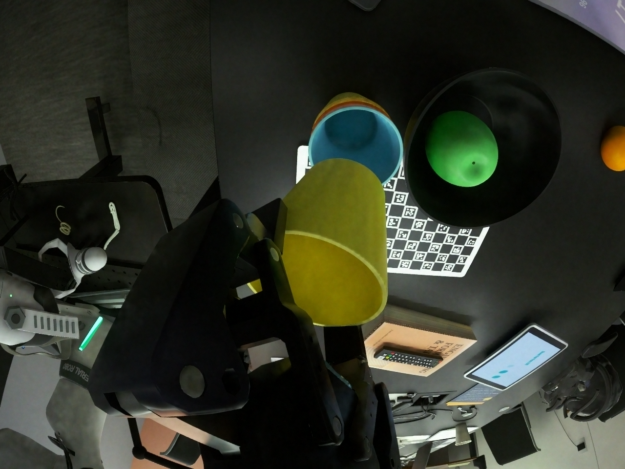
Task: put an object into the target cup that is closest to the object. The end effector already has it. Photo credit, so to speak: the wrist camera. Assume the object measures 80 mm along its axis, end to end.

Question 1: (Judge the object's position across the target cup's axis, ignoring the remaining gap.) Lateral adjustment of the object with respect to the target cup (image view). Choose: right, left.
Right
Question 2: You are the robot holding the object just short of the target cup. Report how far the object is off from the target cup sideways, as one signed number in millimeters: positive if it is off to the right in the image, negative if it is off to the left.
-13 mm
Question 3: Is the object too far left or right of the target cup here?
left
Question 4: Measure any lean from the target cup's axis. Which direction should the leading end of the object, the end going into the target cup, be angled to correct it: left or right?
left
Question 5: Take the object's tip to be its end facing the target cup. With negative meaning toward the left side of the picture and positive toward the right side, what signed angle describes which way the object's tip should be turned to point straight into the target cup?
-14°
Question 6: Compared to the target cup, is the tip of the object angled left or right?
Right.
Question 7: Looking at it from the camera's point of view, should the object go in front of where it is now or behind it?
front
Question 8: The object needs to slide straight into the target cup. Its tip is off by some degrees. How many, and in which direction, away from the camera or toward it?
4 degrees, toward the camera.
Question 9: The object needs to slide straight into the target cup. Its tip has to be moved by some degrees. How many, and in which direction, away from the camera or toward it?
4 degrees, away from the camera.
